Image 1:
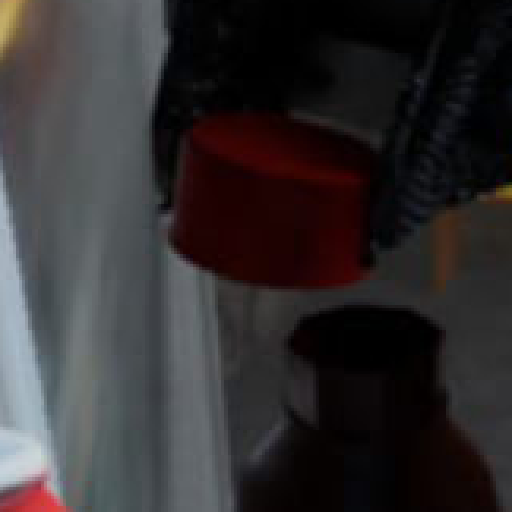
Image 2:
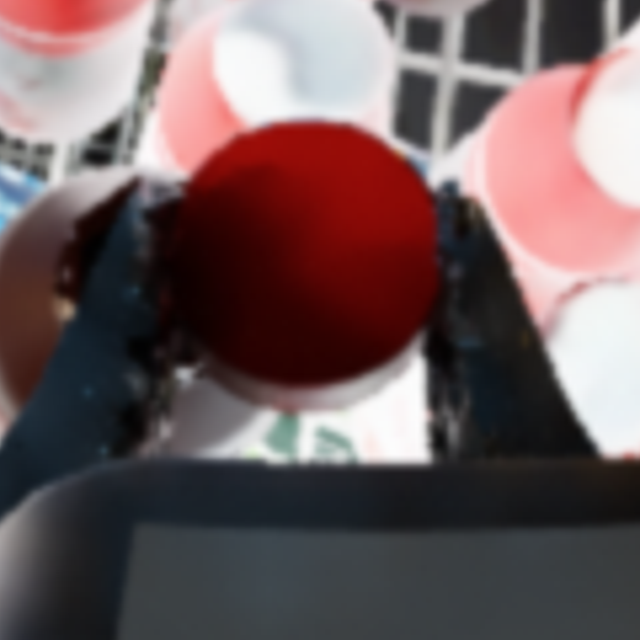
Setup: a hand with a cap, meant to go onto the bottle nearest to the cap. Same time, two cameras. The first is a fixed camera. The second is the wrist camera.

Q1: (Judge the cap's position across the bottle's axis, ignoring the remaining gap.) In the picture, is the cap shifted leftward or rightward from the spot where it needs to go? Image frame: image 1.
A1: It's shifted leftward.
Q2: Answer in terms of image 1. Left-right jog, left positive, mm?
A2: -13.5 mm
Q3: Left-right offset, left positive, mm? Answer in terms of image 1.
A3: 13.5 mm
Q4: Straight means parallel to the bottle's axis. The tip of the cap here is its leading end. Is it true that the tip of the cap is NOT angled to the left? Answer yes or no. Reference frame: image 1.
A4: no
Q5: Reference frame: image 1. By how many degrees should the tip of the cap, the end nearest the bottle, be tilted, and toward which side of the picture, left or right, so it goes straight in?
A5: 10° to the right
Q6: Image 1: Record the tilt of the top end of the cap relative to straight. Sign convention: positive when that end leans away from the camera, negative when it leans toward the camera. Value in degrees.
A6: -2°
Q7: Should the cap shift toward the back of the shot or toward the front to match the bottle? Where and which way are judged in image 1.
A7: Toward the front
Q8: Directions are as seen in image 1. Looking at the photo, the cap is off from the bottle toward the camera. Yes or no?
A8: No
